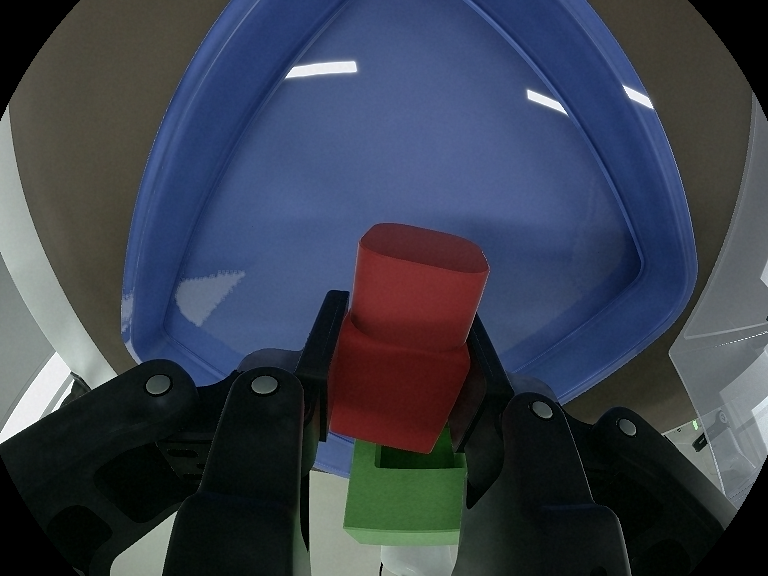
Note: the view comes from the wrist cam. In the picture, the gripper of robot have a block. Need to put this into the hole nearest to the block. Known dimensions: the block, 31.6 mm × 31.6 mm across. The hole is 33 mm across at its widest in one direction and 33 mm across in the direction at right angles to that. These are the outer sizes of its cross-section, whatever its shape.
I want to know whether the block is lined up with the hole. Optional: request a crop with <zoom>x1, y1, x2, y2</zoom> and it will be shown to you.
<zoom>230, 210, 570, 550</zoom>
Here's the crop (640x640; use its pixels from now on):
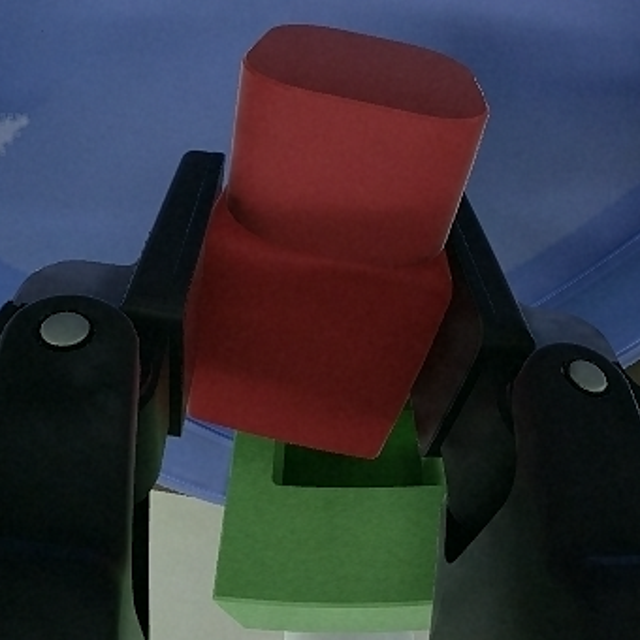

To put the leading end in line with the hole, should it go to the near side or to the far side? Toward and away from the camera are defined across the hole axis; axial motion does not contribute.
Near side

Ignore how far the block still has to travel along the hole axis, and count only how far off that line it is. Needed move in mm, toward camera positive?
1.5 mm

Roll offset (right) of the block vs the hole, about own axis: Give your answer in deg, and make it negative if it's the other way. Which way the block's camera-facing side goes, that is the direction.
-7

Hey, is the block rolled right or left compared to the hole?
Left

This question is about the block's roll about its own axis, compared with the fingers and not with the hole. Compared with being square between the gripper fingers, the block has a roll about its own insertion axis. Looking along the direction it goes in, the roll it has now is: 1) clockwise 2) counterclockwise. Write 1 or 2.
1

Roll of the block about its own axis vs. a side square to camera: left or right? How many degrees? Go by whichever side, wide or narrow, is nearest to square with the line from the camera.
Right, 1°

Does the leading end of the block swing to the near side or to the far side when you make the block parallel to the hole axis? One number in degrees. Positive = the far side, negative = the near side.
8

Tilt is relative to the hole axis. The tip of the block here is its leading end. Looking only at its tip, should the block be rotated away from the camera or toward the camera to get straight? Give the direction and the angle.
Away from the camera, 8°

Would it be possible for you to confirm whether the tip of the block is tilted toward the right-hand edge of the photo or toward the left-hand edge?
It is tilted toward the left-hand edge.

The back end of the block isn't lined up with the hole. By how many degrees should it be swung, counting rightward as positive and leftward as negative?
-9°

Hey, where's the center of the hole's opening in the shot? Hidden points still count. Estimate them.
[364, 409]

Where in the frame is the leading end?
[297, 371]

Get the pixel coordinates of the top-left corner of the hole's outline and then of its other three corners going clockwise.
[283, 339], [439, 340], [457, 484], [271, 485]

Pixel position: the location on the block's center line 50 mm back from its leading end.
[358, 115]

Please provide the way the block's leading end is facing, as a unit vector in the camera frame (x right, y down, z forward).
[-0.15, 0.88, 0.45]

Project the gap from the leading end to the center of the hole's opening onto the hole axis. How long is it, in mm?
10.4 mm

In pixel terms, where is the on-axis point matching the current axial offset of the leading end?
[369, 382]

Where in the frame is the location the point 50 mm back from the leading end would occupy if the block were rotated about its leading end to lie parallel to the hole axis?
[291, 135]

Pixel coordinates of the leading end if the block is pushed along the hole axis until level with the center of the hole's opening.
[298, 398]
